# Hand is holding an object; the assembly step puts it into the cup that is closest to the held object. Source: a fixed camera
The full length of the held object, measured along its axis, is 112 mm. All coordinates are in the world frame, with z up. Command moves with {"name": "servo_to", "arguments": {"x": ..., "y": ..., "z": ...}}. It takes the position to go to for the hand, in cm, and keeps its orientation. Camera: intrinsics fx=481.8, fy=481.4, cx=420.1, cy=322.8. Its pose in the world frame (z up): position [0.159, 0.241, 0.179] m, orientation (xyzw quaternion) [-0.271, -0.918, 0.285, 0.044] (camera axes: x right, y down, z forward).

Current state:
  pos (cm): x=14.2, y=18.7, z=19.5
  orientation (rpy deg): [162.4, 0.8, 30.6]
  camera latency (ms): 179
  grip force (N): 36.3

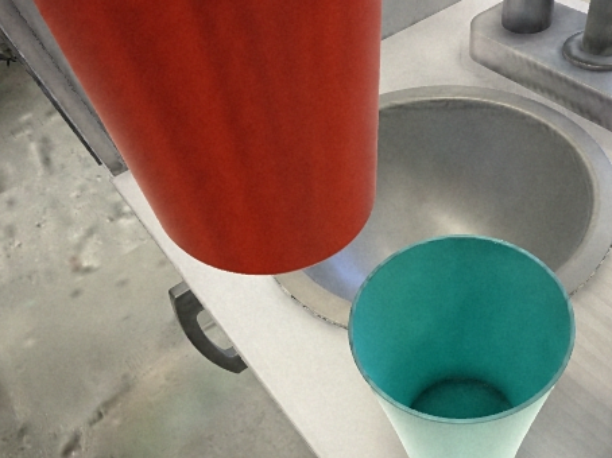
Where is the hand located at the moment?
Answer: x=14.2, y=18.7, z=19.5
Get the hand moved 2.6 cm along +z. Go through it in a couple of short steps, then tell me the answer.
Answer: Now at x=14.2, y=18.7, z=19.5
Move by x=0.0, y=0.0, z=2.6
x: 14.2 + 0.0 = 14.2
y: 18.7 + 0.0 = 18.7
z: 19.5 + 2.6 = 22.1
Answer: {"name": "servo_to", "arguments": {"x": 14.2, "y": 18.7, "z": 22.1}}
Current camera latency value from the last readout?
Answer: 179 ms
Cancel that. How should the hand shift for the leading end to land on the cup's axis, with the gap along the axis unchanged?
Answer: {"name": "servo_to", "arguments": {"x": 11.7, "y": 20.5, "z": 19.5}}
